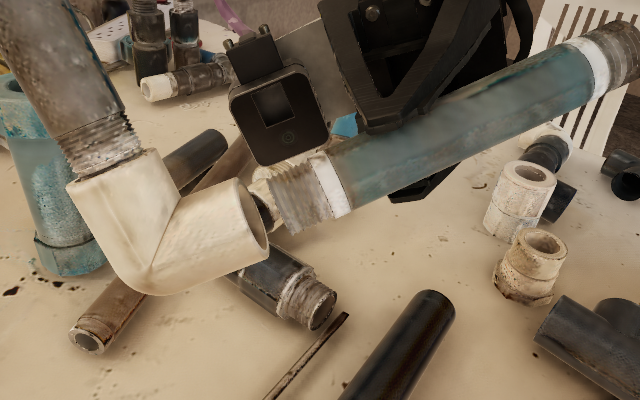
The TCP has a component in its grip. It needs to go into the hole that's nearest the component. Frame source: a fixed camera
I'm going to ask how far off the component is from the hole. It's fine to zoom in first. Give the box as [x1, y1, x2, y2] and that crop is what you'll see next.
[170, 0, 470, 300]
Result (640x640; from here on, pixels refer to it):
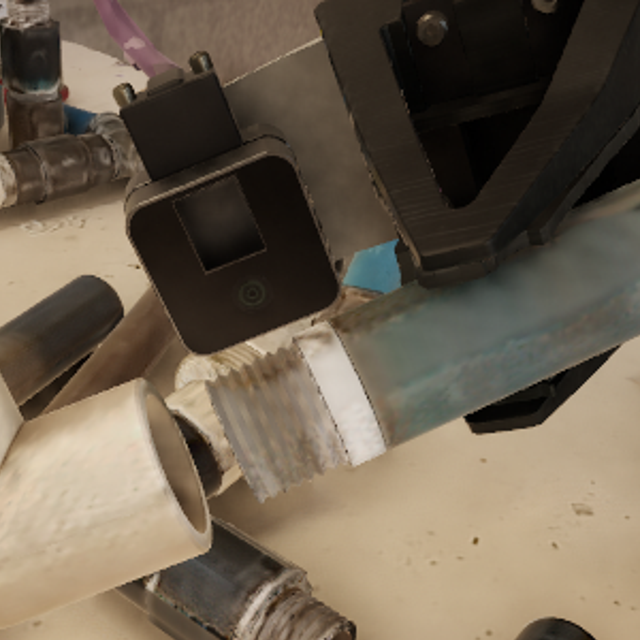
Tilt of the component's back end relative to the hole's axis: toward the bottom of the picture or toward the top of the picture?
Up
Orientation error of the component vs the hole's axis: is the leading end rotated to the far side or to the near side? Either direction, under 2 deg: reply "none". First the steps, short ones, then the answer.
If it were straight, the component would be seen about 82° from end-on
It's seen about 87° from end-on
Its back end leans 87 - 82 = 5° to the far side, so its leading end points to the near side
=> Near side
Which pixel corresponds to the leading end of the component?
(232, 442)
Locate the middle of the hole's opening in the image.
(177, 463)
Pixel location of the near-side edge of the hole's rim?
(163, 469)
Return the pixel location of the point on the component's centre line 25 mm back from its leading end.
(387, 372)
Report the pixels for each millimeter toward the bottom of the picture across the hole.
6.8
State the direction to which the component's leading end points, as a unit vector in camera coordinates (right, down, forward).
[-0.91, 0.41, -0.03]
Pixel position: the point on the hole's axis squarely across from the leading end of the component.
(232, 442)
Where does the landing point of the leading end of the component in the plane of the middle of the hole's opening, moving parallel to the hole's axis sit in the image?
(177, 463)
